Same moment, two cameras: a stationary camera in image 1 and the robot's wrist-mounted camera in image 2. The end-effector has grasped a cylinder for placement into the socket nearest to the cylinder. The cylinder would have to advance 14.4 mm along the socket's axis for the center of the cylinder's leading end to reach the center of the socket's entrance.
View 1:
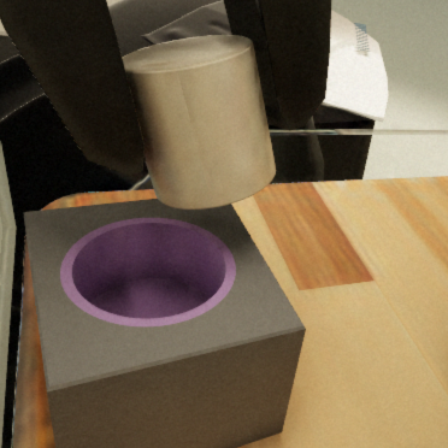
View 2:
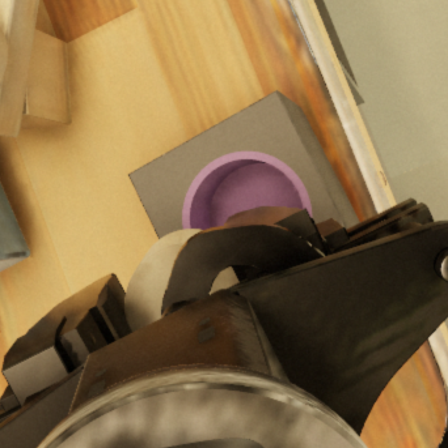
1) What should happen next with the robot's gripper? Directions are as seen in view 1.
Tilt the cylinder's back end 16° to the right and 8° toward the viewer, pivoting on its leading end. Shift the cylinder 0.013 m to the left and 0.015 m toward the viewer. Then guide it straight in.
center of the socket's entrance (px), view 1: x=152, y=265
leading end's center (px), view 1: x=216, y=180
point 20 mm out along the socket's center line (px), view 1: x=152, y=190
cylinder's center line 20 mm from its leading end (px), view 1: x=196, y=98
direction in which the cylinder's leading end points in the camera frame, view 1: [0.11, 0.86, 0.50]
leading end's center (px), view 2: x=192, y=282
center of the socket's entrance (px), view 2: x=245, y=218
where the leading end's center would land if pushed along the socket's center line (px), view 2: x=208, y=277
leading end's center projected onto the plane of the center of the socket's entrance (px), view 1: x=212, y=229
